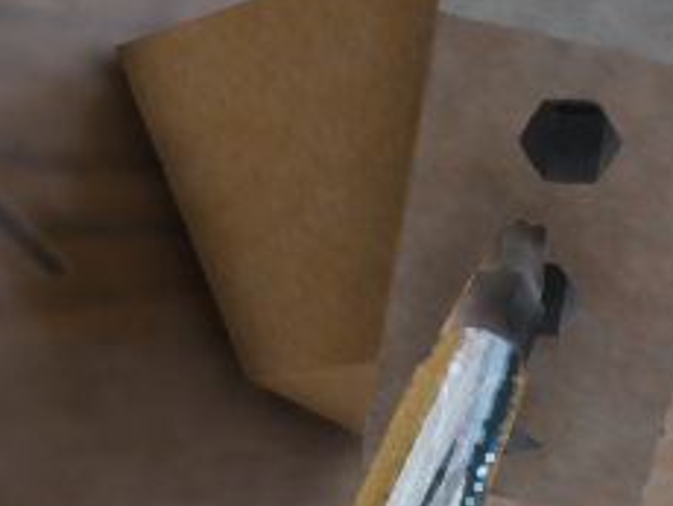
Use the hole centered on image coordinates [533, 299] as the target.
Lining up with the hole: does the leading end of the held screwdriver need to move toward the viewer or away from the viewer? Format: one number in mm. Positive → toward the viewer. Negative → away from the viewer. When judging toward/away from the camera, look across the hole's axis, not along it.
-10.1

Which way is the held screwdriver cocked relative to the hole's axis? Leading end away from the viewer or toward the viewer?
away

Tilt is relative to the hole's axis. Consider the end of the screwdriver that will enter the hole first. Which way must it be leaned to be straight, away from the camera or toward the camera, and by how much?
Toward the camera, 3.4°

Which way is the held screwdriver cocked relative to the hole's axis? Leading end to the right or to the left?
right
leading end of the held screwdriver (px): (530,230)
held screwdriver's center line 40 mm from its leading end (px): (429,488)
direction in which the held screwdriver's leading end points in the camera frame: [0.17, -0.53, 0.83]
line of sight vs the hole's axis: 34.1°
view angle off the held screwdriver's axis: 28.9°
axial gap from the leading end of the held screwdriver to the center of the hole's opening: 4.3 mm
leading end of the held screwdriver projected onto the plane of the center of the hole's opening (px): (534,206)
